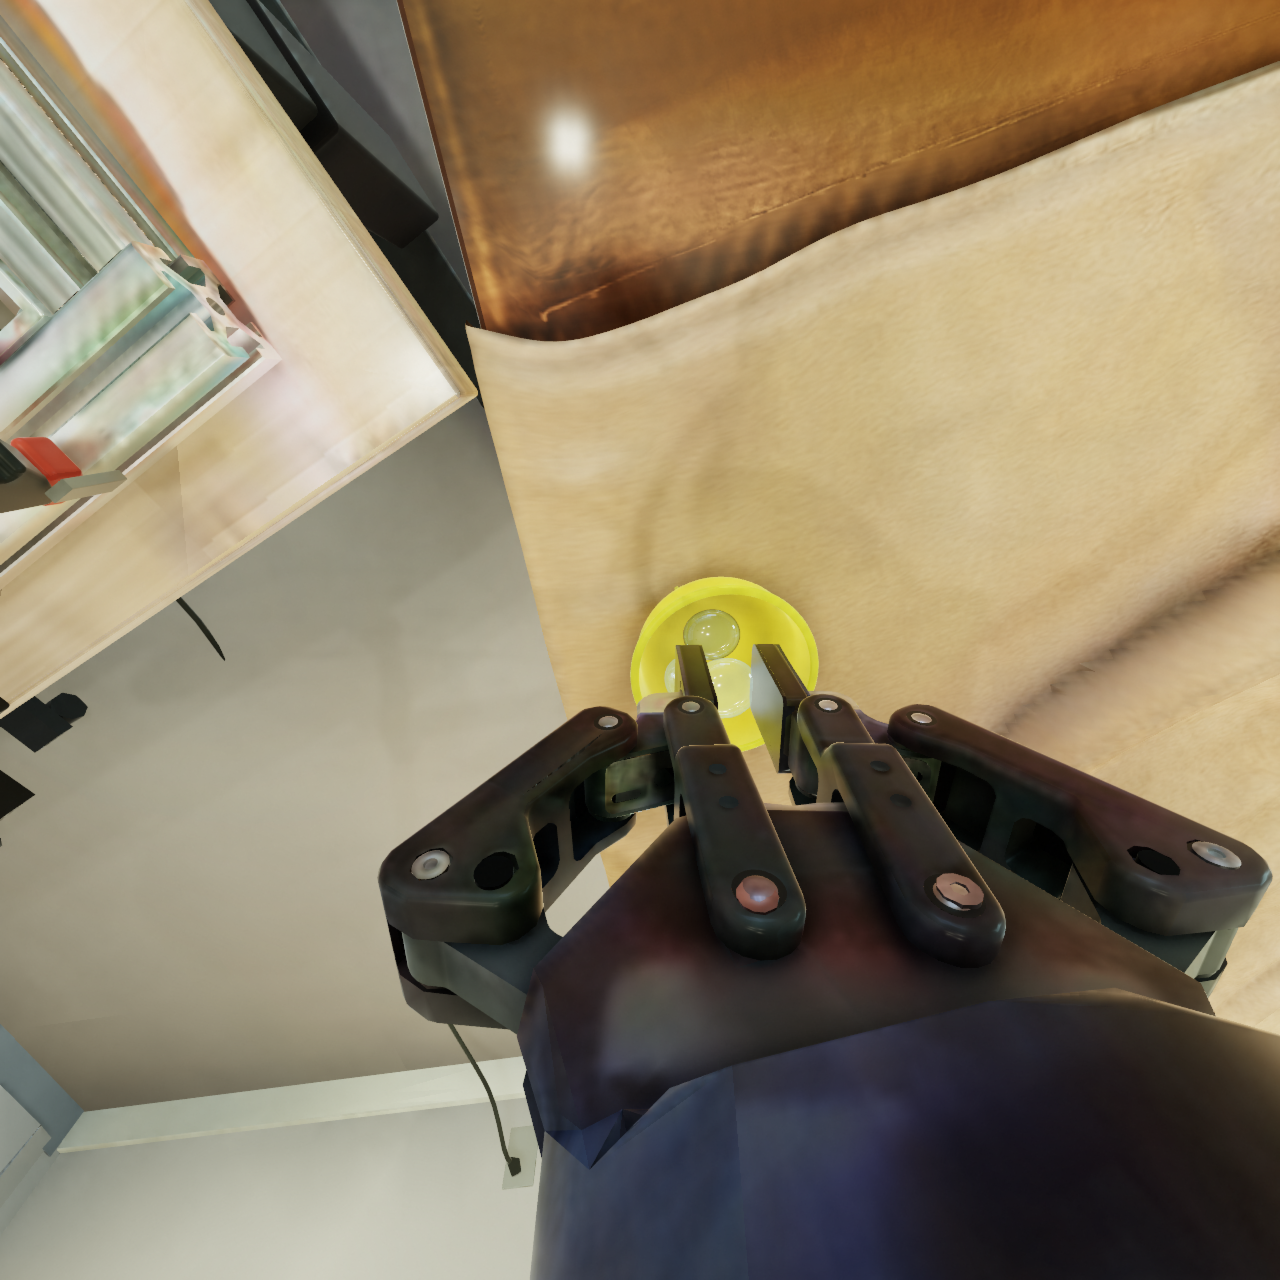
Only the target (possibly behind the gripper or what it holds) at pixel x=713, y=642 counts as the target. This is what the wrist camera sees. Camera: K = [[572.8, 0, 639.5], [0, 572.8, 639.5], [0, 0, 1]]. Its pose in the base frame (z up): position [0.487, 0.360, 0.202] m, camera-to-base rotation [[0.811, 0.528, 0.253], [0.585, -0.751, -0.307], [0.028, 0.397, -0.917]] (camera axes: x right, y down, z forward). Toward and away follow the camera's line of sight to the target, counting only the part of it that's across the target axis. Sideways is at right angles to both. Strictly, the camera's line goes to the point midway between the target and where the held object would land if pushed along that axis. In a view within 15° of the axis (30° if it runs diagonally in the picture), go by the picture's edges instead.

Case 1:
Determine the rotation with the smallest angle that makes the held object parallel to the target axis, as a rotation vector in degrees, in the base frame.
[0, 0, 0]
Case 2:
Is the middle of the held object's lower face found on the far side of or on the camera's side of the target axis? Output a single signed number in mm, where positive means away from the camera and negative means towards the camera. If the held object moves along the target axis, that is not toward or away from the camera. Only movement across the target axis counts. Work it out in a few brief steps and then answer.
Leading end at [723, 684], target at [713, 642]
Gap along the axis ≈ 25.6 mm
Pushed straight on, it lands at [711, 650]
Its miss has a component of 7.1 px away from the camera
Scale that way ≈ 2.58 px/mm
Offset = 7.1 / 2.58 = 2.8 mm
Answer: 2.8
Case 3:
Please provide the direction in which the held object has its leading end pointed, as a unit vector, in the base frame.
[0.00, 0.00, -1.00]
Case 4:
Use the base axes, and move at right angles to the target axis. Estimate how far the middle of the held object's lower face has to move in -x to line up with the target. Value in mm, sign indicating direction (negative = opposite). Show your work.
Move right ≈ 1.8 mm, along [0.56, 0.83, 0.00]
Move away from the camera ≈ -2.7 mm, along [0.83, -0.56, 0.00]
x: 1.8 × 0.56 + -2.7 × 0.83 = -1.2 mm
Answer: 1.2
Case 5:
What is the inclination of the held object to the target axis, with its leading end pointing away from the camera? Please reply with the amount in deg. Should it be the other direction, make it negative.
0
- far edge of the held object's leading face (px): [732, 710]
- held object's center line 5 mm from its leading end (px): [725, 692]
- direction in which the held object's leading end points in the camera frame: [-0.03, -0.40, 0.92]
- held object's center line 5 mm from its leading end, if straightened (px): [725, 692]
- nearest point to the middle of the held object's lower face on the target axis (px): [726, 675]
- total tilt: 0°
